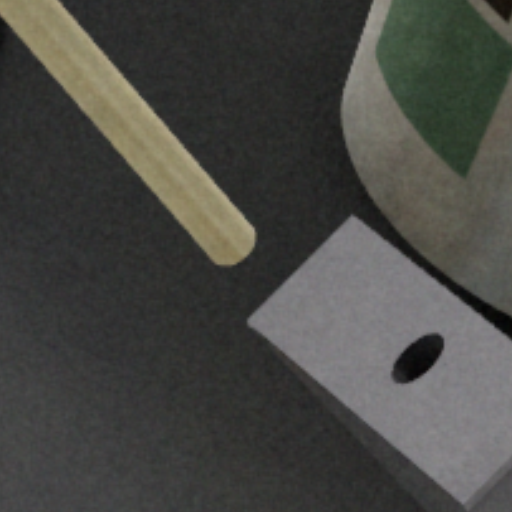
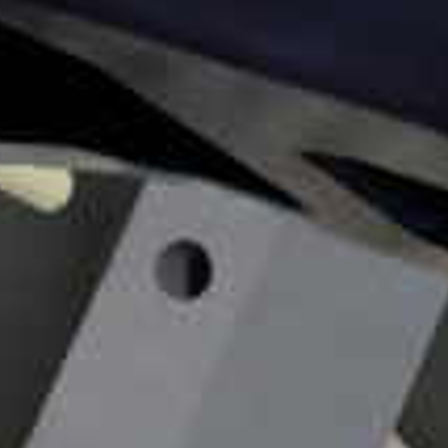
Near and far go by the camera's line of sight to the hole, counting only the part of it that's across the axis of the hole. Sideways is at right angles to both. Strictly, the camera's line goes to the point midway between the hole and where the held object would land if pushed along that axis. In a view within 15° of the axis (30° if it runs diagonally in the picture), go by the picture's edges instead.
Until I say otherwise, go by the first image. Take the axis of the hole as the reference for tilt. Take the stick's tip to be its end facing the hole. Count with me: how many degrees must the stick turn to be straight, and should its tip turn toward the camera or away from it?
2.7 degrees, toward the camera.

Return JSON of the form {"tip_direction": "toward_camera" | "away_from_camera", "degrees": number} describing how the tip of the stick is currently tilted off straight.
{"tip_direction": "away_from_camera", "degrees": 2.7}

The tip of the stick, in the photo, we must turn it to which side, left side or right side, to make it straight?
right

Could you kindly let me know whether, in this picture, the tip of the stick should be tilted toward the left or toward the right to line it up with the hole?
The tip should be tilted toward the right.

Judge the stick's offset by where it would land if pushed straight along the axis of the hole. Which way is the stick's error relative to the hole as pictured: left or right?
Left

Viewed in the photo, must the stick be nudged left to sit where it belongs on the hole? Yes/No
No
